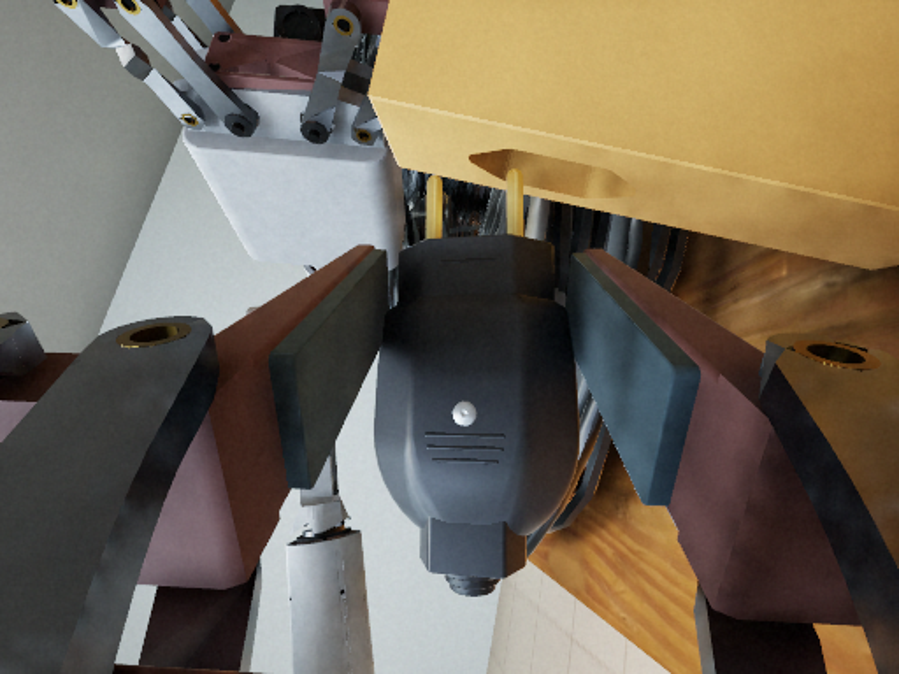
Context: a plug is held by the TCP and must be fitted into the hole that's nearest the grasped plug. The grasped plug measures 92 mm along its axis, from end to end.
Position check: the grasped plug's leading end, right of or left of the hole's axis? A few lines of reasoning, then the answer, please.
Leading end at [473, 173], hole at [551, 175]
Gap along the axis ≈ 4.6 mm
Pushed straight in, it lands at [478, 154]
Its miss has a component of 76.2 px left
Scale that way ≈ 4.2 px/mm
Offset = 76.2 / 4.2 = 18.1 mm
=> Left

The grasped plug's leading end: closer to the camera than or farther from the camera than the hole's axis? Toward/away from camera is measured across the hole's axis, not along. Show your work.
Leading end at [473, 173], hole at [551, 175]
Gap along the axis ≈ 4.6 mm
Pushed straight in, it lands at [478, 154]
Its miss has a component of 5.8 px closer to the camera
Scale that way ≈ 1.61 px/mm
Offset = 5.8 / 1.61 = 3.6 mm
=> Closer

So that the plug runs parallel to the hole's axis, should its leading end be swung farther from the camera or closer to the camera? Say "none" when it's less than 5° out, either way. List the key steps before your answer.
If it were straight, the plug would be seen about 71° from end-on
It's seen about 63° from end-on
Its tail end leans 71 - 63 = 8° closer to the camera, so its leading end points farther from the camera
=> Closer

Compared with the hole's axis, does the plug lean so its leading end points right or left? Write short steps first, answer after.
Leading end at [473, 173]
50 mm back along its center line: [473, 386]
If it were straight, that would be at [425, 379]
The difference has a component of 48.8 px right
At about 4.36 px/mm, that's 48.8 / 4.36 = 11.2 mm
Its tail end leans asin(11.2 / 50) = 13° that way, so its leading end points left
=> Left

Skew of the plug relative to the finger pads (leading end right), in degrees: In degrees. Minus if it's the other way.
-1
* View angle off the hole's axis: 69°
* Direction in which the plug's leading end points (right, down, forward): [0.01, -0.99, 0.13]
